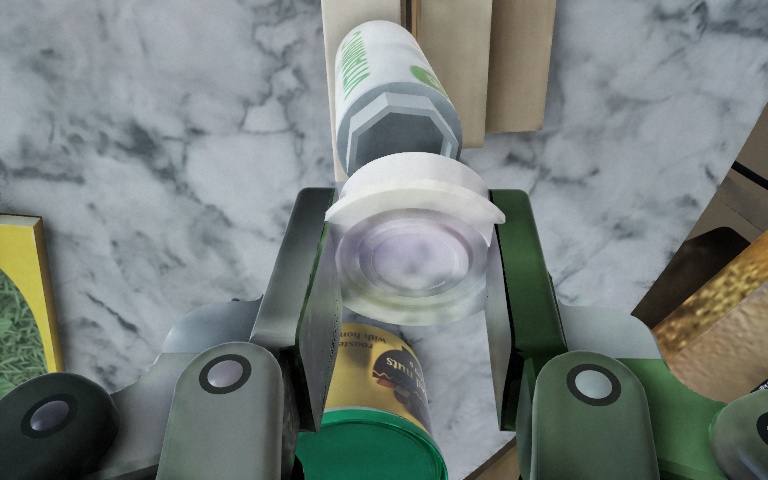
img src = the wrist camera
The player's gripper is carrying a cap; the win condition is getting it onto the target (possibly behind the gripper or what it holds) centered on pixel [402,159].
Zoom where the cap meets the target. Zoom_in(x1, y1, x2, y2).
zoom_in(270, 50, 550, 330)
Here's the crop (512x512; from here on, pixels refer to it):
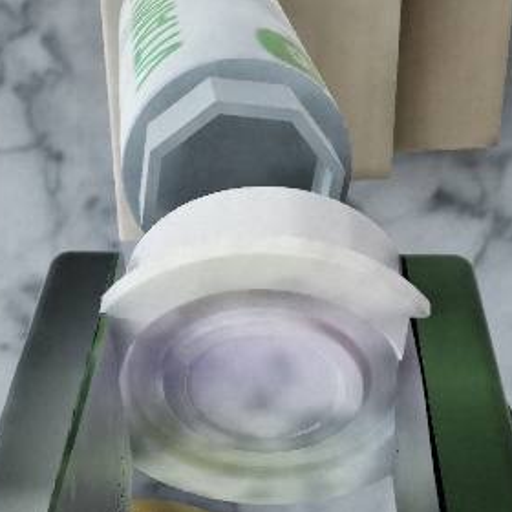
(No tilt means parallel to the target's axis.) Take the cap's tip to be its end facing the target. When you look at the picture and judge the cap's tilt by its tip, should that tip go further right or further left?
The tip should go further left.
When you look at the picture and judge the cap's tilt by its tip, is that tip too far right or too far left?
The tip is too far right.
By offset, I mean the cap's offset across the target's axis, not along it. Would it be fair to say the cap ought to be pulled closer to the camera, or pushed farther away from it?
pulled
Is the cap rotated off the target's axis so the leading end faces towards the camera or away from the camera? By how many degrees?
14° towards
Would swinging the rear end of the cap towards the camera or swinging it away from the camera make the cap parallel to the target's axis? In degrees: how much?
14° towards
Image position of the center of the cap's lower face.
(265, 297)
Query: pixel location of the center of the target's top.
(242, 199)
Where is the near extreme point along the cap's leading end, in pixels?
(229, 185)
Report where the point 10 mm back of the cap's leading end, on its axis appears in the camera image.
(263, 370)
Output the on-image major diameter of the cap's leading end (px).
286
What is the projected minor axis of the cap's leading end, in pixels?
209
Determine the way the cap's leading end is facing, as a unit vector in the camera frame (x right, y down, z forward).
[0.06, -0.72, 0.69]
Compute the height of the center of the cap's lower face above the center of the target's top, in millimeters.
18
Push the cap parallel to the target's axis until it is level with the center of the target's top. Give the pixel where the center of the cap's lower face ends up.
(247, 224)
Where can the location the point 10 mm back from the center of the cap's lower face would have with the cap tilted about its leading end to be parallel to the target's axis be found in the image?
(278, 346)
